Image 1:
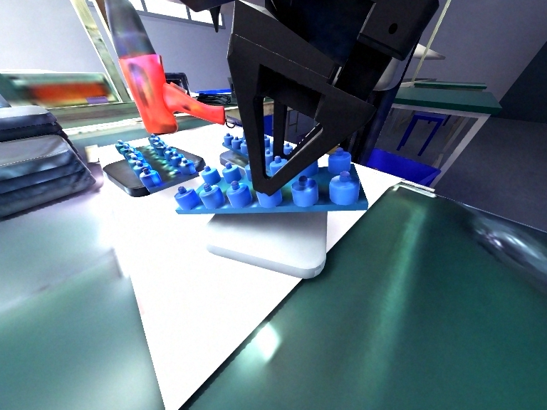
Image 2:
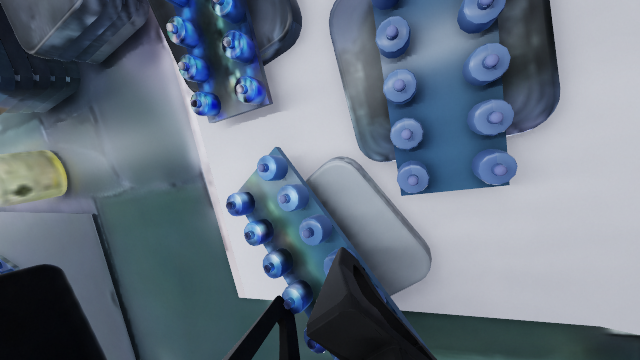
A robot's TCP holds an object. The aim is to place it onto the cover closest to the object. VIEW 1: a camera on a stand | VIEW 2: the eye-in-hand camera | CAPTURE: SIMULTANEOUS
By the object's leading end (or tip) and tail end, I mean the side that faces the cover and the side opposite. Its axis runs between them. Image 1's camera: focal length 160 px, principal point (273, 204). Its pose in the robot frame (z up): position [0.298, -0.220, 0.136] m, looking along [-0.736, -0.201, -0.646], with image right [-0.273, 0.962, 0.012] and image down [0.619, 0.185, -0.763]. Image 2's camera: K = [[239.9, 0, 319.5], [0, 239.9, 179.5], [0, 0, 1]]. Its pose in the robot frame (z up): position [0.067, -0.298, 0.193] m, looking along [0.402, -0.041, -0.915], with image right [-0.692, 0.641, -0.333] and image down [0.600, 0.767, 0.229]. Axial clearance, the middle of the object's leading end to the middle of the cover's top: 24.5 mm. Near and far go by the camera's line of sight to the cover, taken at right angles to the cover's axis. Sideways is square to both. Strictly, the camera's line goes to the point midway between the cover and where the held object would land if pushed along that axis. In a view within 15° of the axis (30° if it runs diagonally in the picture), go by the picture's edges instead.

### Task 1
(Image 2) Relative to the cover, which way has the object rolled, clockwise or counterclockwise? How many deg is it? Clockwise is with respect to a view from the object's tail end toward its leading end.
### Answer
counterclockwise, 3.1°
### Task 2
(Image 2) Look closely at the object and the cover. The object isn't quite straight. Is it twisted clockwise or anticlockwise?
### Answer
anticlockwise
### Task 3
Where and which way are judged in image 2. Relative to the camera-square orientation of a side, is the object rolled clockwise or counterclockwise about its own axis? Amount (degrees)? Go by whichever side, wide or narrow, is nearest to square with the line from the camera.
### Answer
counterclockwise, 3.7°
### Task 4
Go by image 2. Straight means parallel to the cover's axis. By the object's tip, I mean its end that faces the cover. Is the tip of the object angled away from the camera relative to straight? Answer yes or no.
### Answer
yes
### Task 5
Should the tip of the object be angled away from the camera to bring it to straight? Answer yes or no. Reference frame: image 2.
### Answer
no
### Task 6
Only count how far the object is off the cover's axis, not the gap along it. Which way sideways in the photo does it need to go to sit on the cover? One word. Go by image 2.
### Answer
right
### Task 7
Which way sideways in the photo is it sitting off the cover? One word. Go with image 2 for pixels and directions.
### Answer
left
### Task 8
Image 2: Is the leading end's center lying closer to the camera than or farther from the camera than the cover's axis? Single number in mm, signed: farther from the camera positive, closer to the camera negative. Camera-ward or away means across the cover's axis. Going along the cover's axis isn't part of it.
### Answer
0
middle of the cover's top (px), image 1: (272, 210)
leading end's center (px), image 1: (264, 192)
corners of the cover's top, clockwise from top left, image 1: (245, 176), (328, 189), (325, 274), (192, 239)
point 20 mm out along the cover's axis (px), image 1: (273, 195)
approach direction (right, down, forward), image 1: [-0.01, 0.76, 0.65]
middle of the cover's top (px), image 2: (334, 248)
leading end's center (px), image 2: (315, 257)
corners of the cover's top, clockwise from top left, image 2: (250, 230), (339, 150), (442, 271), (329, 327)
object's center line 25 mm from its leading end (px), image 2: (296, 270)
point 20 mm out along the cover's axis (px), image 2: (326, 261)
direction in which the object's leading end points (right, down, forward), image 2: [0.48, -0.04, 0.88]
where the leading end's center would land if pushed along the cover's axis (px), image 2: (325, 242)
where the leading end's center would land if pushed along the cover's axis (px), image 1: (265, 210)
